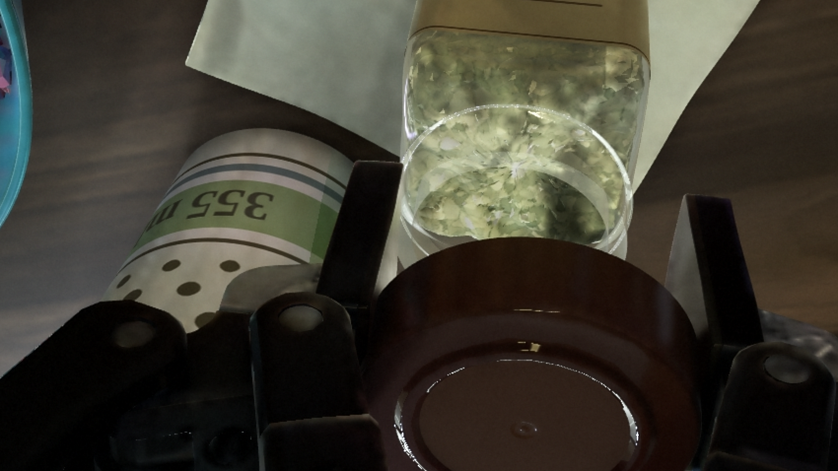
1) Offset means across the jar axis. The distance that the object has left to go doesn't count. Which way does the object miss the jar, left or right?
right
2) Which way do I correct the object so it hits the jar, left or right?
left
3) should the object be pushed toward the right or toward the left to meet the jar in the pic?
toward the left
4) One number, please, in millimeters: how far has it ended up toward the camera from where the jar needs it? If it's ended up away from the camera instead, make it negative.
+10.8 mm
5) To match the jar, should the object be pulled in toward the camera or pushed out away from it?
Pushed out
